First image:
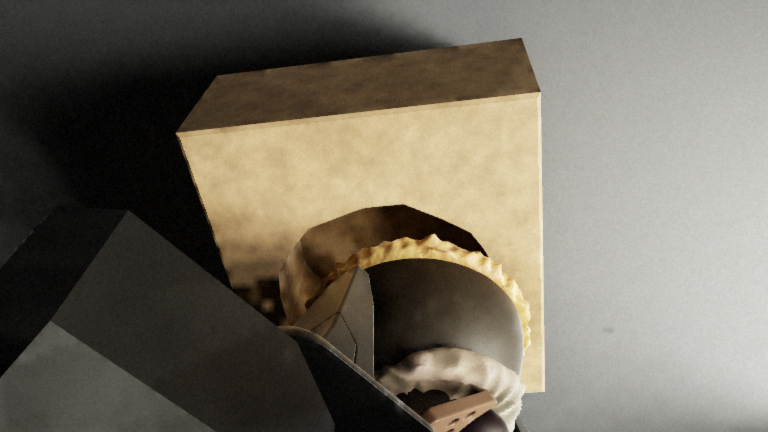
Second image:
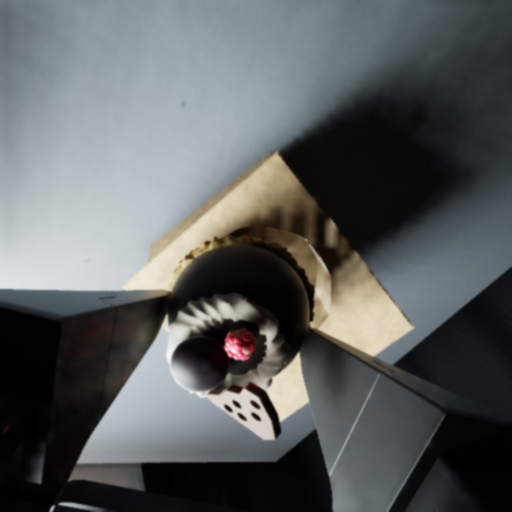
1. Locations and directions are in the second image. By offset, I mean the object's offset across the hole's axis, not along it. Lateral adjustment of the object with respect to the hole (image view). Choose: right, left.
Right

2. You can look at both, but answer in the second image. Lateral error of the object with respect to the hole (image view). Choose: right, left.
Left

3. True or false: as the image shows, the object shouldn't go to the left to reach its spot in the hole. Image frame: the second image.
True

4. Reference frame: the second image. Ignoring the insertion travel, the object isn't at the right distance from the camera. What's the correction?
Bring it closer to the camera.

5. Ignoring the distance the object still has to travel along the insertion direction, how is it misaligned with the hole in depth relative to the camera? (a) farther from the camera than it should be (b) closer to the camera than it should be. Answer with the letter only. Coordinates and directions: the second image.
a

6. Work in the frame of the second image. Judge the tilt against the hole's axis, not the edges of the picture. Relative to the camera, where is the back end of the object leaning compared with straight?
Away from the camera

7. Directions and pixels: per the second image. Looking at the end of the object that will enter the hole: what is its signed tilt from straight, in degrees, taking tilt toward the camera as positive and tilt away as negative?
2°
